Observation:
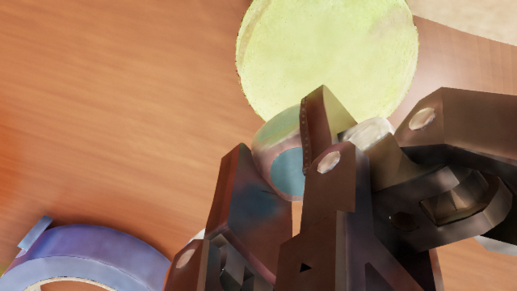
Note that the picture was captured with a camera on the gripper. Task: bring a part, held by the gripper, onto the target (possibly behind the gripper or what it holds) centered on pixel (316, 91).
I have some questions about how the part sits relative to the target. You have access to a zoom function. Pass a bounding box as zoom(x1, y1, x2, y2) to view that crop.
zoom(220, 40, 390, 210)
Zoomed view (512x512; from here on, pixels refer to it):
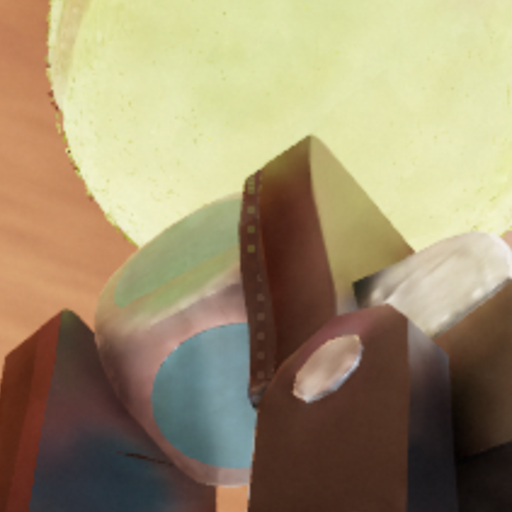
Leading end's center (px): (247, 282)
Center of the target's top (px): (290, 154)
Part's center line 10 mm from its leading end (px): (244, 330)
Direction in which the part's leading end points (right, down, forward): [0.10, -0.45, 0.89]
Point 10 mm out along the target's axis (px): (281, 198)
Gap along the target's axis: 24 mm
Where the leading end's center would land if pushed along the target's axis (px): (273, 169)
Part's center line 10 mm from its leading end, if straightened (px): (235, 338)

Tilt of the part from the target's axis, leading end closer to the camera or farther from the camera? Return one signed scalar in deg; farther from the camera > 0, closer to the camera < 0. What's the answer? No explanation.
5

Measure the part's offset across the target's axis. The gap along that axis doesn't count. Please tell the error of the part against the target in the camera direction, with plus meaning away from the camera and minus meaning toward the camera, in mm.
+2 mm

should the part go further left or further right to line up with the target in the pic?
further right

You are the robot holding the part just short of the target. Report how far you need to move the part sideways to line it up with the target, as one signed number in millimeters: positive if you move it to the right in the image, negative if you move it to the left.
+1 mm
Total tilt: 6°
